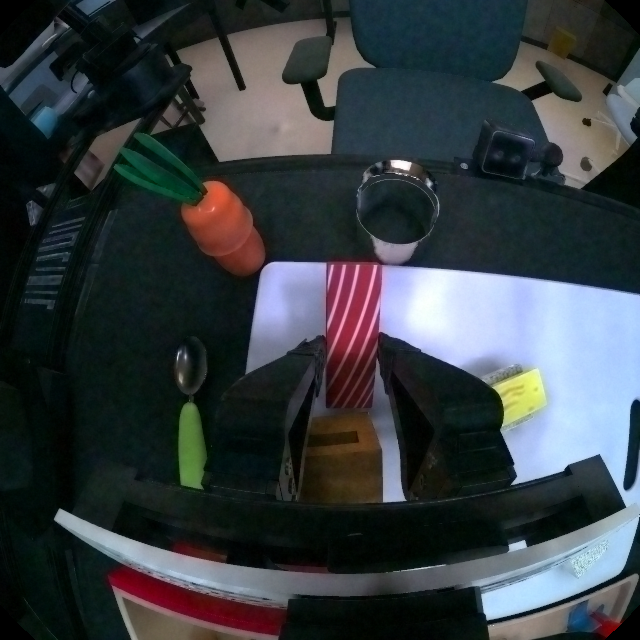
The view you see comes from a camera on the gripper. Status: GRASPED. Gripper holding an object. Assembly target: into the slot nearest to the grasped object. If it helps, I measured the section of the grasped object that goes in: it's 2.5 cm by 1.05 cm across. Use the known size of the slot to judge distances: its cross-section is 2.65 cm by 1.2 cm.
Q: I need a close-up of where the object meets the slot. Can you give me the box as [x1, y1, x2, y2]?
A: [200, 220, 470, 490]
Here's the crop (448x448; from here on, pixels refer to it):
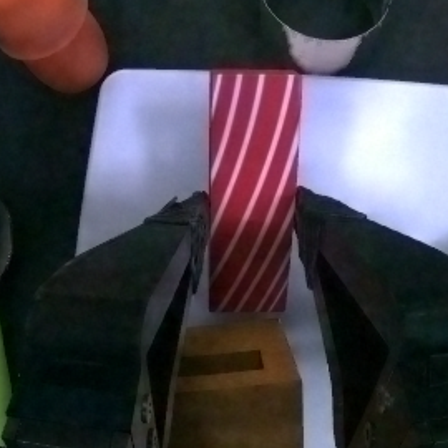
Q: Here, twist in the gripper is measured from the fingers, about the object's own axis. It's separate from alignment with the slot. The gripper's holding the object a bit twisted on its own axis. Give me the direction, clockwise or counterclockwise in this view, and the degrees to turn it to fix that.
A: Clockwise, 5.1°
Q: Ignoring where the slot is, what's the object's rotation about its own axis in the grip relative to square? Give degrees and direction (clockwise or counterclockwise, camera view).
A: 5.1° counterclockwise
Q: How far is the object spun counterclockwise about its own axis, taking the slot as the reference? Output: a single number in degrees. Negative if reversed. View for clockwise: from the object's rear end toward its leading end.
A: 1.7
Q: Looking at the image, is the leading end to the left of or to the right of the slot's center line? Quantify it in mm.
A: right, 11 mm
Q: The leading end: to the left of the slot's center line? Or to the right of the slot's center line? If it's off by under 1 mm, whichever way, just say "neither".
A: right
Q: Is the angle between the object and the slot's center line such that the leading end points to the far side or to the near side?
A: far side
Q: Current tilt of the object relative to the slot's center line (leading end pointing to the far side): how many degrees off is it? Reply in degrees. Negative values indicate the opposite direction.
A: 12.9
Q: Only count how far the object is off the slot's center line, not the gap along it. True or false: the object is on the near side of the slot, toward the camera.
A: False
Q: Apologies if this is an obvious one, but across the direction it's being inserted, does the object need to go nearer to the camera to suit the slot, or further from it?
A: nearer
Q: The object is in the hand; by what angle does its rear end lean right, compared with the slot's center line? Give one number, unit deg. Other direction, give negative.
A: 6.3
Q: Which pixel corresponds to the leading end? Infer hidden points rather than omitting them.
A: (245, 304)
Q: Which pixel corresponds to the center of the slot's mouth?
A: (215, 363)
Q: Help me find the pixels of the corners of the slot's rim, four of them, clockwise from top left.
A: (170, 357), (259, 349), (264, 369), (167, 378)
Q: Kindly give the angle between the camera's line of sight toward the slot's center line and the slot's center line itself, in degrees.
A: 61.1 degrees
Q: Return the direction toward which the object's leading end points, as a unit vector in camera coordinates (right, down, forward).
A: [0.00, 0.95, 0.32]
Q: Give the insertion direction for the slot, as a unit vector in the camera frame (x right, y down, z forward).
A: [0.10, 0.99, 0.10]
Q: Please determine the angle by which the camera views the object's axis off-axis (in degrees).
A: 55.1 degrees
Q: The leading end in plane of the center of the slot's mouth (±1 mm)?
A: no
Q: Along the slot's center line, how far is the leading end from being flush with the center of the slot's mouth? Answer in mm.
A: 6 mm
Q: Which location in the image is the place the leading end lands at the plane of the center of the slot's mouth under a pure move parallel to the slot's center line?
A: (247, 321)
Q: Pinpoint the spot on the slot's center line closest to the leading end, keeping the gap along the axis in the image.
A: (213, 344)
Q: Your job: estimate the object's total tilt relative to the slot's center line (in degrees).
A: 14.4 degrees
